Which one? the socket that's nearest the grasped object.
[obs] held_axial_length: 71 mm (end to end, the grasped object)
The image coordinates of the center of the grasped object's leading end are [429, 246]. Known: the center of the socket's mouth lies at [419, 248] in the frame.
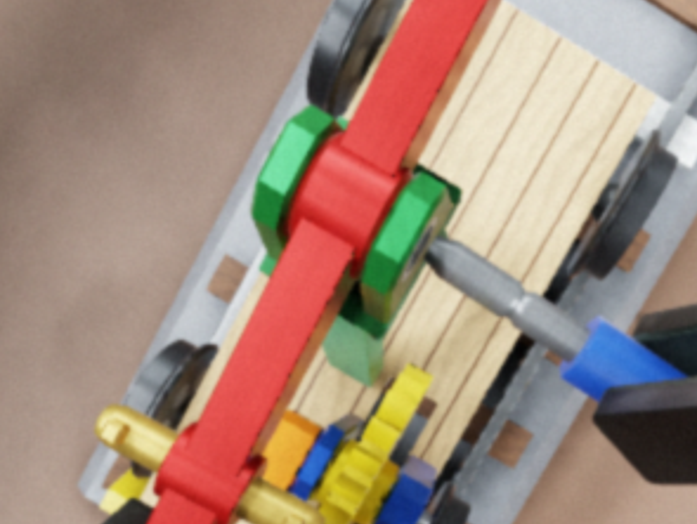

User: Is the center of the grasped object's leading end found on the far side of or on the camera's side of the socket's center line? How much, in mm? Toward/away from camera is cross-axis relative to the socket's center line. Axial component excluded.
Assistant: Can't tell exactly from this view: somewhere between 9 mm to the camera's side and 8 mm to the far side. I'd look again from closer, or from another side.

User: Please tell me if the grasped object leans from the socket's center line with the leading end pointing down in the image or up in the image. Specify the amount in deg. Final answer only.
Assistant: 3 degrees up

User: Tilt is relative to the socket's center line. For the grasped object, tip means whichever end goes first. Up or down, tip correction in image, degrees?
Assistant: Down 3°

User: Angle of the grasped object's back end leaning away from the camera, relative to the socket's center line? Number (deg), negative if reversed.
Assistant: 5

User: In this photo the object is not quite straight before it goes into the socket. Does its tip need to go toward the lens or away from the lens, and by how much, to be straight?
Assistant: Away from the lens, 5°
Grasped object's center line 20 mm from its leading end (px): [526, 310]
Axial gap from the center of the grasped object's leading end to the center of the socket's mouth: 1 mm
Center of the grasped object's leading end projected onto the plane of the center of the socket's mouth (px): [423, 242]
